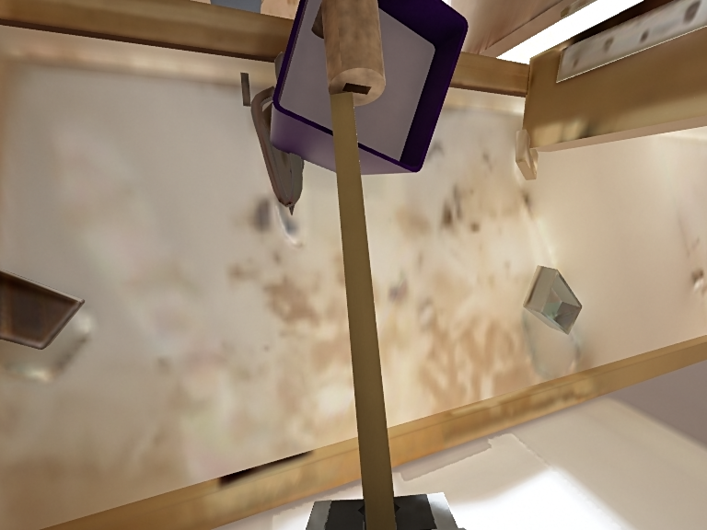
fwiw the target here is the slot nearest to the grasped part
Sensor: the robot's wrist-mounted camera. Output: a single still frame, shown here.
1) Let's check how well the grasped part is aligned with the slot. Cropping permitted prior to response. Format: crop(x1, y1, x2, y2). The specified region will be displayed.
crop(290, 60, 400, 170)
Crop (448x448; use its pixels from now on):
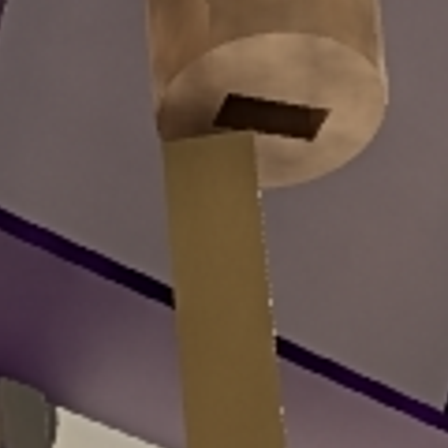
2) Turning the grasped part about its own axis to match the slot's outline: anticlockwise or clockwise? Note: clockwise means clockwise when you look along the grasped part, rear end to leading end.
clockwise
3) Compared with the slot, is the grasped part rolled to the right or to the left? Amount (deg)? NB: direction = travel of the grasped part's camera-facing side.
24° left
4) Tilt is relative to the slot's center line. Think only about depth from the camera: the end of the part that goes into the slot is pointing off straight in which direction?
Away from the camera
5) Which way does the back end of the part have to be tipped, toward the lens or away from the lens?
Away from the lens
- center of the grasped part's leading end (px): (208, 147)
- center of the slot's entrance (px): (271, 117)
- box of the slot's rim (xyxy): [212, 92, 331, 141]
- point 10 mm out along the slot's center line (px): (280, 215)
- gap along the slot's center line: 2.4 mm
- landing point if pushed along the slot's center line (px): (207, 124)
